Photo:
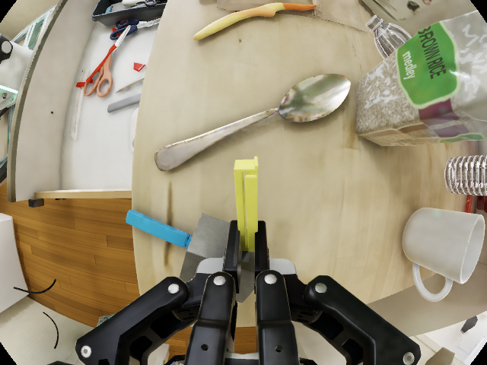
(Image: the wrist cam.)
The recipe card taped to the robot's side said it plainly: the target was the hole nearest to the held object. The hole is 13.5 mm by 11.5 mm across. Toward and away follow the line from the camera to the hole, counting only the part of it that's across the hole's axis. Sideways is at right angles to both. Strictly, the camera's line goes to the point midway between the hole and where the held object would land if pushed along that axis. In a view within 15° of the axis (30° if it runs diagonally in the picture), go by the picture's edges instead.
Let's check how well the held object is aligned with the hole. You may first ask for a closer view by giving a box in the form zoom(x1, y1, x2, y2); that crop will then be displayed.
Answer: zoom(200, 190, 330, 320)
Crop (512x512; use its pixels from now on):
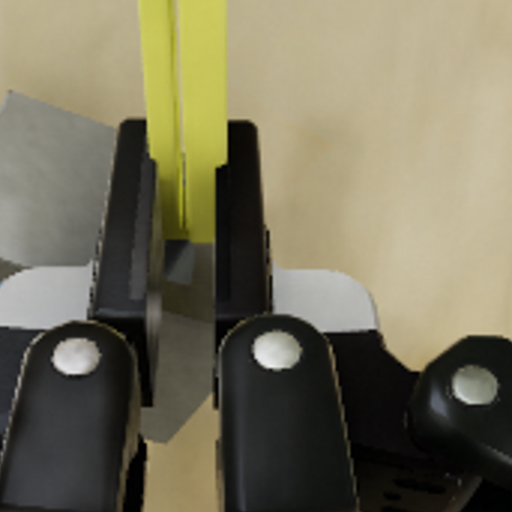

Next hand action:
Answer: Tilt the held object's back end 21 degrees to the right and 9 degrees away from the viewer, pivoting on its leading end. Twist it 3 degrees clockwise, as seen from its back end. Shift the held object 2.1 mm to the left and 1.0 mm away from the viewer. Then push it straight in.

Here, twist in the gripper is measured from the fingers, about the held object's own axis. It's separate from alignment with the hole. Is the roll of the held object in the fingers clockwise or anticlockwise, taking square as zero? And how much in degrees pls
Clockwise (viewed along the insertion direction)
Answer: 0 degrees

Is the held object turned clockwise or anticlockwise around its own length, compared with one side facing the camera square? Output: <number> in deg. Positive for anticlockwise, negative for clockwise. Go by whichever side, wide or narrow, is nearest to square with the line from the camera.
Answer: -2

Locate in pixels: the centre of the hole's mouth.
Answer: (161, 245)

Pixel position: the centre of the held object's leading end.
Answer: (191, 220)

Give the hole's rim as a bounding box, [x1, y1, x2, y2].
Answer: [125, 212, 195, 284]

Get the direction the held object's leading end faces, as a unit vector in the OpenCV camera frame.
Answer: [0.04, 0.87, 0.50]

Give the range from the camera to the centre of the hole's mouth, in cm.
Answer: 13.1 cm

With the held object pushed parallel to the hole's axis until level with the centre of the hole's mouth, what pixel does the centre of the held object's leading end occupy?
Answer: (170, 255)

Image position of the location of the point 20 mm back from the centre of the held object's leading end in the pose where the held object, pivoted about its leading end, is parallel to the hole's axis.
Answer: (244, 130)
